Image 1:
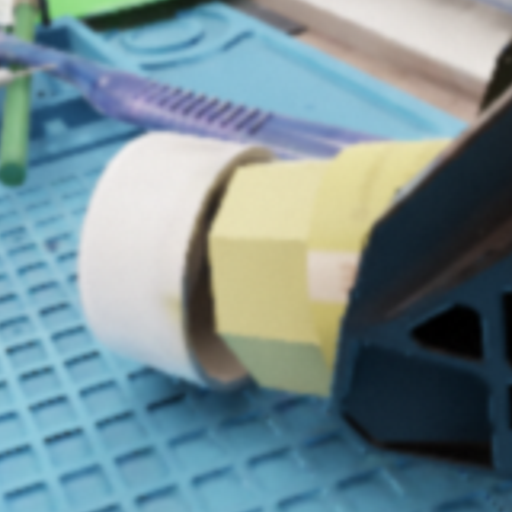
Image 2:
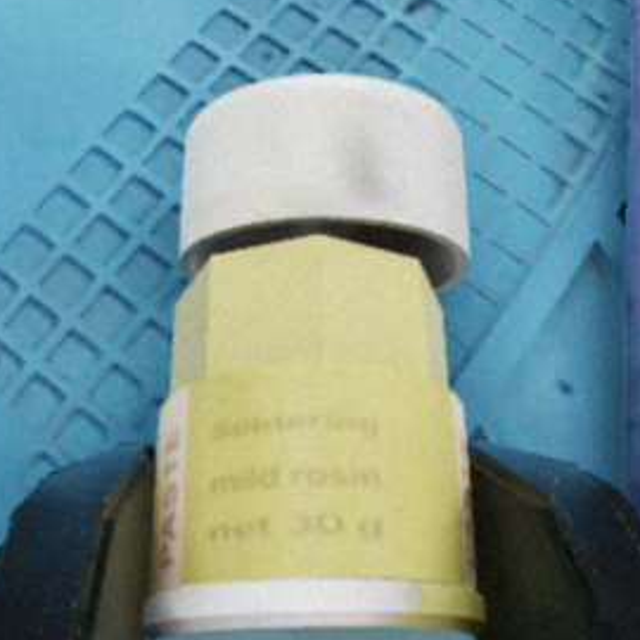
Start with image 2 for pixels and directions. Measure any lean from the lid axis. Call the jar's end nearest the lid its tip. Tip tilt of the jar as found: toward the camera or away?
As found, the tip is tilted 11.9° away from the camera.
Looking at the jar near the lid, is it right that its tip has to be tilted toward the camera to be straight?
Yes
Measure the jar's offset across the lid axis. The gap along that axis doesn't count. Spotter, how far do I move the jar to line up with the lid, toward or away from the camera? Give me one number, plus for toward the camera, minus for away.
-3 mm
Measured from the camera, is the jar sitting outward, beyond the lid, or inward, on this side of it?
Inward
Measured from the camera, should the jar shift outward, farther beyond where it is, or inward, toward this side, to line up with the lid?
Outward
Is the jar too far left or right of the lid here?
left
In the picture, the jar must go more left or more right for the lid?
More right
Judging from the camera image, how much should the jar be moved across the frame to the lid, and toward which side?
2 mm toward the right
